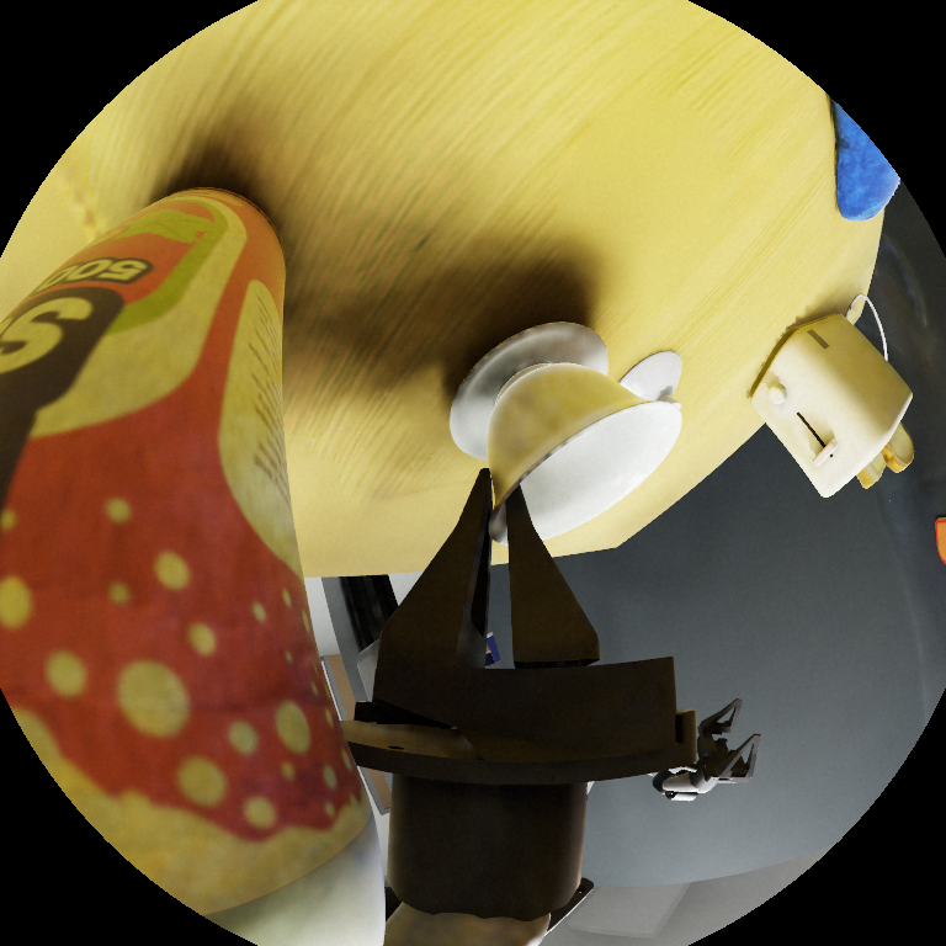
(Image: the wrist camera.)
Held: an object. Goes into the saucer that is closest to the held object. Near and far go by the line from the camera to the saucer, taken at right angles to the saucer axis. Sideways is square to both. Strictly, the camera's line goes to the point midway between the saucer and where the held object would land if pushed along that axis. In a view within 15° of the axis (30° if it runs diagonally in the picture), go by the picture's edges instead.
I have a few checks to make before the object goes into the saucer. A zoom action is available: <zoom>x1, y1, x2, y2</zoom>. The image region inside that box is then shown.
<zoom>300, 180, 700, 580</zoom>
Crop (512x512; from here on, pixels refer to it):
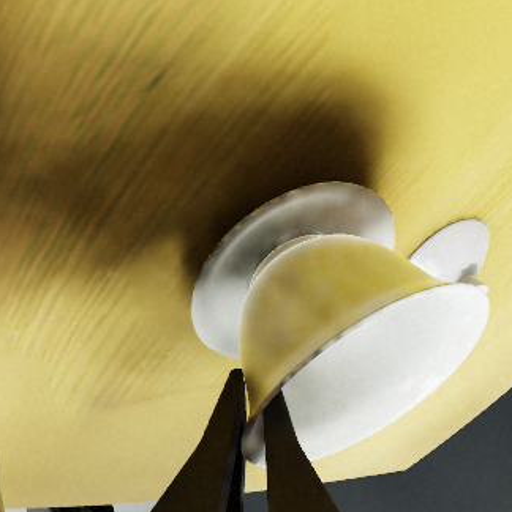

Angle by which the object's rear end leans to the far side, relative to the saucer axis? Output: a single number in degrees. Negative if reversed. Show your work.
If it were straight, the object would be seen about 53° from end-on
It's seen about 54° from end-on
Its rear end leans 54 - 53 = 1° to the far side, so its leading end points to the near side
Final answer: 1

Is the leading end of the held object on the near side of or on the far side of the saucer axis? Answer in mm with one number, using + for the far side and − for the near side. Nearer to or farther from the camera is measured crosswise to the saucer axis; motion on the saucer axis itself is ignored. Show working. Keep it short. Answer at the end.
Leading end at x=295, y=274, saucer at x=302, y=282
Gap along the axis ≈ 8.0 mm
Pushed straight in, it lands at x=285, y=260
Its miss has a component of 27.8 px to the near side
Scale that way ≈ 1.59 px/mm
Offset = 27.8 / 1.59 = 17.5 mm
Final answer: -17.5
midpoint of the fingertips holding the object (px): x=254, y=378
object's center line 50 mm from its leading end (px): x=371, y=385
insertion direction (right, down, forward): [-0.38, -0.77, 0.51]
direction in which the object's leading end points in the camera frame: [-0.38, -0.78, 0.50]
